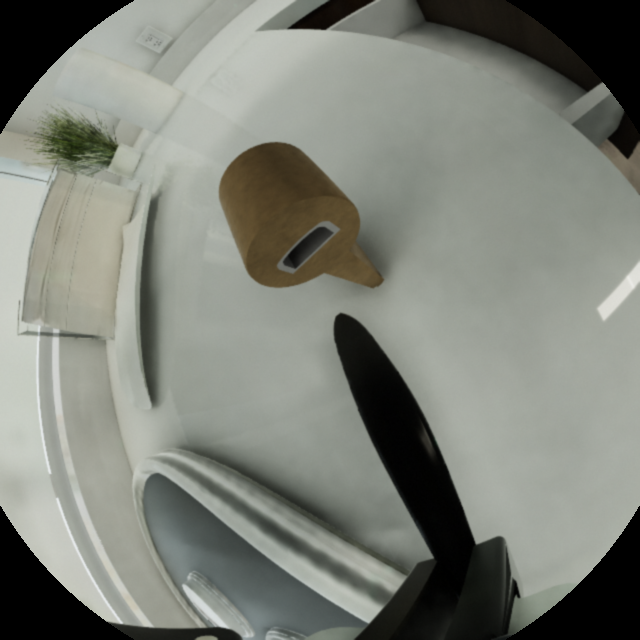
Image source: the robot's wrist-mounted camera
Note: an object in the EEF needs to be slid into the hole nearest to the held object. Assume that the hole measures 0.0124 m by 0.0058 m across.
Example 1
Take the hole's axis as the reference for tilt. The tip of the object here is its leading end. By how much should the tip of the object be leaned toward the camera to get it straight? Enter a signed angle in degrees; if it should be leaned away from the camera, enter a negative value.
2°

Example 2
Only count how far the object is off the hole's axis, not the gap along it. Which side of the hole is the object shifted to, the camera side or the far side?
The far side, 14.3 mm.

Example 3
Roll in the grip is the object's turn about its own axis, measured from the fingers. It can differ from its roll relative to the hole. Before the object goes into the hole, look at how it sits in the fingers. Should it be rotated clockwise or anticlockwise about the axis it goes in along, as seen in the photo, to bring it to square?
It should be rotated anticlockwise.

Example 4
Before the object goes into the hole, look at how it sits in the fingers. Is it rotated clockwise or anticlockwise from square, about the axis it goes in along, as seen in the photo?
It's rotated clockwise from square.

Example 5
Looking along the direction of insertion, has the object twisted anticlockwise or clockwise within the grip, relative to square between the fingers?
clockwise

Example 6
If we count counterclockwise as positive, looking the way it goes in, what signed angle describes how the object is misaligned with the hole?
-17°

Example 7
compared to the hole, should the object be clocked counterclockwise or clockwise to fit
counterclockwise

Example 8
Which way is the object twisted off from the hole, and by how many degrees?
Clockwise, 17°
